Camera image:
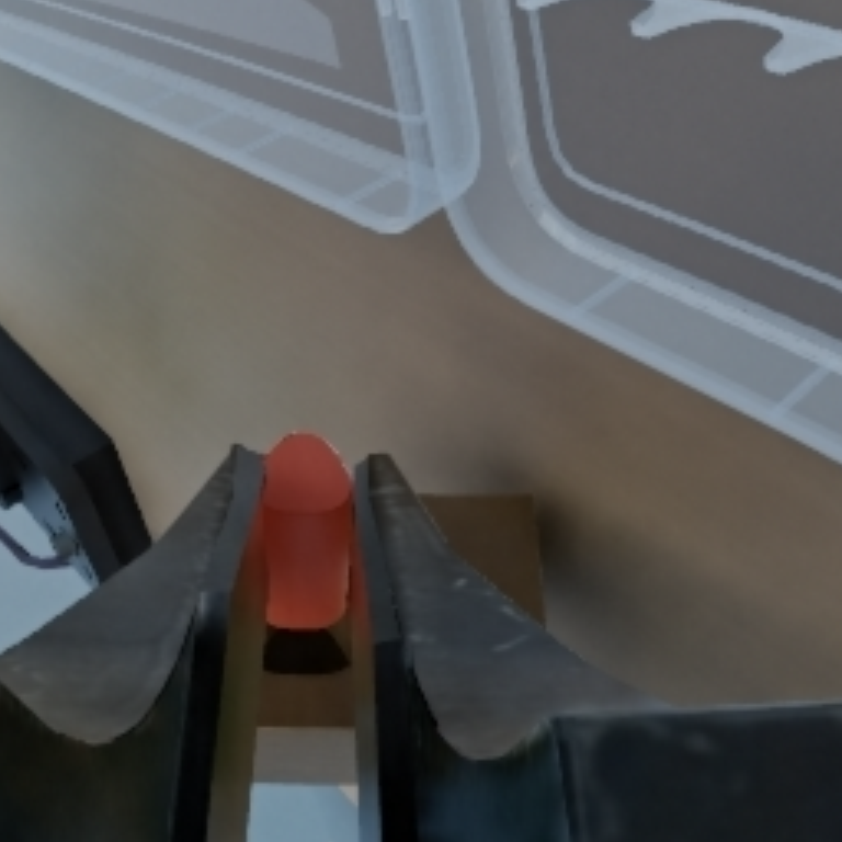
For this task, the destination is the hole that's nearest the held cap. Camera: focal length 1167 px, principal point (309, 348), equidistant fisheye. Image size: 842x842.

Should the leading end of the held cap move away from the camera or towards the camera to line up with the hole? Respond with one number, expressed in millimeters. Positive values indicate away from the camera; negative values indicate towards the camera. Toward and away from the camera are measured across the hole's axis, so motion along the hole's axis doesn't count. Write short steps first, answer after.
Leading end at (301, 594), hole at (301, 624)
Gap along the axis ≈ 6.1 mm
Pushed straight in, it lands at (301, 612)
Its miss has a component of 12.6 px away from the camera
Scale that way ≈ 6.12 px/mm
Offset = 12.6 / 6.12 = 2.1 mm
=> -2.1
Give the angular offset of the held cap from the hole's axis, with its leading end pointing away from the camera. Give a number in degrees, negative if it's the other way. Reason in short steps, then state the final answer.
Leading end at (301, 594)
30 mm back along its center line: (302, 484)
If it were straight, that would be at (300, 483)
The difference has a component of 1.5 px towards the camera
At about 7.02 px/mm, that's 1.5 / 7.02 = 0.2 mm
Its rear end leans asin(0.2 / 30) = 0° that way
=> 0
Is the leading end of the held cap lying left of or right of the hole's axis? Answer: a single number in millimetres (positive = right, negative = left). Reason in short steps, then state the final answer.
Leading end at (301, 594), hole at (301, 624)
Gap along the axis ≈ 6.1 mm
Pushed straight in, it lands at (301, 612)
Its miss has a component of 0.5 px left
Scale that way ≈ 6.83 px/mm
Offset = 0.5 / 6.83 = 0.1 mm
=> -0.1
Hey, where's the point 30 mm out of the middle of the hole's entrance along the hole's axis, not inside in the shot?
(301, 523)
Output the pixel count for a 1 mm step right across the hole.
6.8
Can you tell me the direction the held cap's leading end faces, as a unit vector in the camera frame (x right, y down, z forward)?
[-0.01, 0.62, 0.79]
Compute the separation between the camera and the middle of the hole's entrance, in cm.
17.2 cm
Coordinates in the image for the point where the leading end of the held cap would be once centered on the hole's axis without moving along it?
(301, 607)
